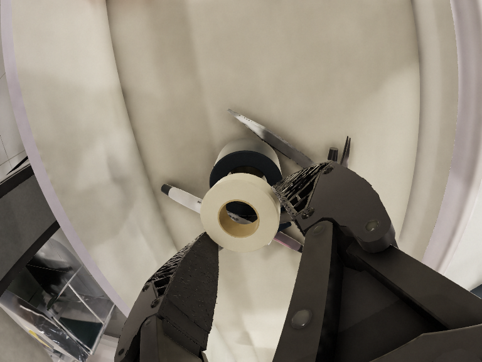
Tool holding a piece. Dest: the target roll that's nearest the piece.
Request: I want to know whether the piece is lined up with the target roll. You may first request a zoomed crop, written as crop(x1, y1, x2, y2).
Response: crop(170, 120, 330, 280)
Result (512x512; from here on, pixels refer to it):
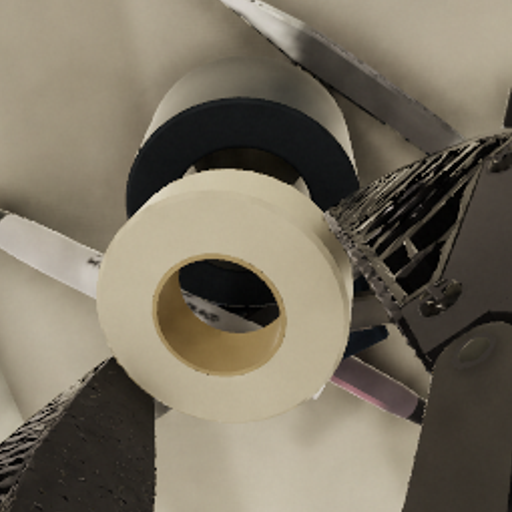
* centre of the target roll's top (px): (242, 212)
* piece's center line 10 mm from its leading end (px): (224, 303)
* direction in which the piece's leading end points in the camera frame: [0.19, -0.28, 0.94]
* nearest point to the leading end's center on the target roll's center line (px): (236, 268)
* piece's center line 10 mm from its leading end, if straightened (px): (230, 311)
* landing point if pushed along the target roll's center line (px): (240, 225)

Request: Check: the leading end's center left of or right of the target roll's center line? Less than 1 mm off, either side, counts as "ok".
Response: ok

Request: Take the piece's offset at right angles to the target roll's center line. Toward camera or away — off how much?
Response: 3 mm away from the camera.

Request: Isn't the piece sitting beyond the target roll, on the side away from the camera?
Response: Yes

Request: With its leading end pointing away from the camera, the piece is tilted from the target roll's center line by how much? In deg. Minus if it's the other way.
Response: 9.1

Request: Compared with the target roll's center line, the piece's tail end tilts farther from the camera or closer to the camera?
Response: closer

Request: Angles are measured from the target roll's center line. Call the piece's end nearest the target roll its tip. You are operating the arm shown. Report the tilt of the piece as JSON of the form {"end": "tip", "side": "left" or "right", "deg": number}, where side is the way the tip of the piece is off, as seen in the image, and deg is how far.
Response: {"end": "tip", "side": "right", "deg": 7.9}
